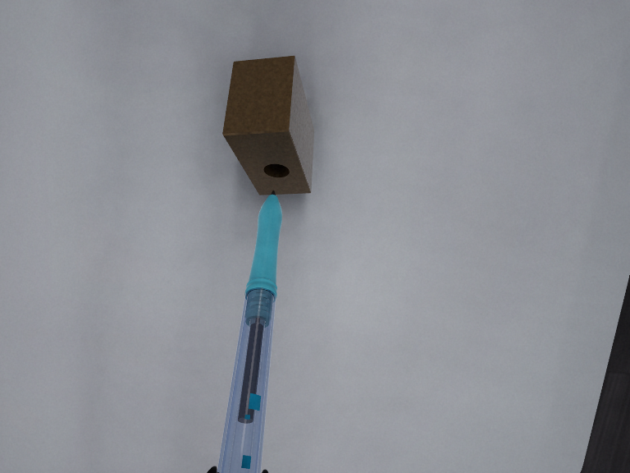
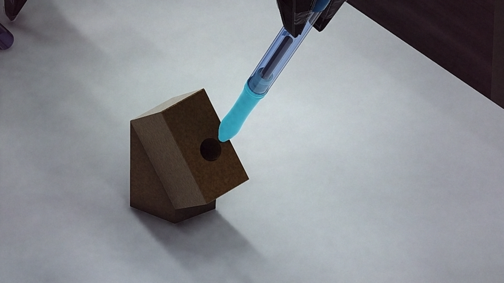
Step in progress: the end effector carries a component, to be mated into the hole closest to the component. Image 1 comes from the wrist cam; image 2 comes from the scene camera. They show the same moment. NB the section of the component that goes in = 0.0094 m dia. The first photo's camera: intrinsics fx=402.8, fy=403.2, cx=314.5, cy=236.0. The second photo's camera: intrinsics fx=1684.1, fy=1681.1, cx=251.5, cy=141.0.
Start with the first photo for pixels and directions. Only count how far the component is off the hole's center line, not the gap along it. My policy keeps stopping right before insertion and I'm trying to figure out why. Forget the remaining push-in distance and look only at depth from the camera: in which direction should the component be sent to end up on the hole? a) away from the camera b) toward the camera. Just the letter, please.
a

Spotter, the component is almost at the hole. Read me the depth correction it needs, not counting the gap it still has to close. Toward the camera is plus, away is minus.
-2.1 mm

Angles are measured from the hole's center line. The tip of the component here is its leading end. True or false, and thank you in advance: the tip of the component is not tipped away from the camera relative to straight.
False

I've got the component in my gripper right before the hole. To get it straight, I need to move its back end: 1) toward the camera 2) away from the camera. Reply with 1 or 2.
2

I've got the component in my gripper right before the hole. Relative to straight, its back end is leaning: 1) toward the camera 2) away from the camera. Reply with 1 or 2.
1
